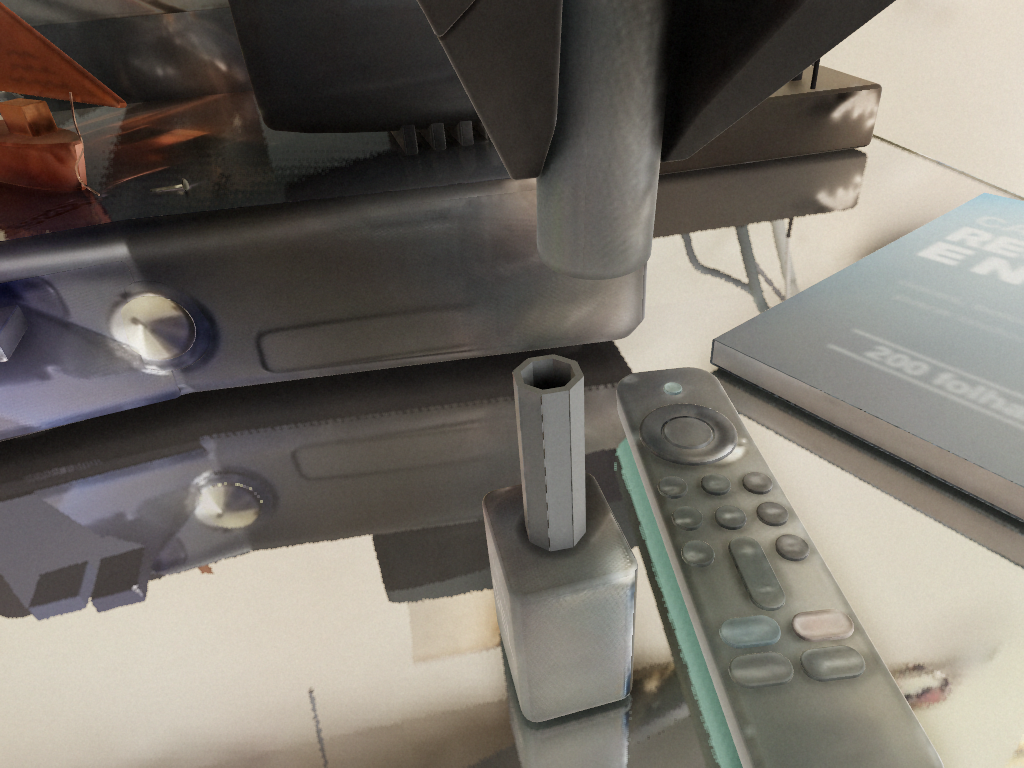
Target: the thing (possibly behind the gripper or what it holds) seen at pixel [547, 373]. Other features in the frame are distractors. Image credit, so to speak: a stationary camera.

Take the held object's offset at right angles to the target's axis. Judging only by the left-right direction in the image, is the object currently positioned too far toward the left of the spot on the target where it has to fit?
No
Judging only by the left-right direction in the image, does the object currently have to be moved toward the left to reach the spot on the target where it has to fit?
Yes
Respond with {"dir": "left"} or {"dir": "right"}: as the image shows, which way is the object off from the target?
{"dir": "right"}
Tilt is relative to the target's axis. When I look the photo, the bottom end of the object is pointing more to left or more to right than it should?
left
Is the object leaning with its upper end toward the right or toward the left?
Its upper end is leaning toward the right.
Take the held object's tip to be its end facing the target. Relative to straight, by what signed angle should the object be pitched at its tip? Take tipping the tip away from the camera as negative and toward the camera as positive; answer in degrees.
+7.6°
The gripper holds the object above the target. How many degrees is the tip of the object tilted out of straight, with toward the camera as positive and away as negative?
-7.6°
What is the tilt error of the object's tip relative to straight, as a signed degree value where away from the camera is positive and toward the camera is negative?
+7.6°
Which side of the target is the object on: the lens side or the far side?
the lens side
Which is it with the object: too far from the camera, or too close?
Too close to the camera, 6 mm.
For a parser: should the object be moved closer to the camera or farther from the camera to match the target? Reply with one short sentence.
It should be moved farther from the camera.
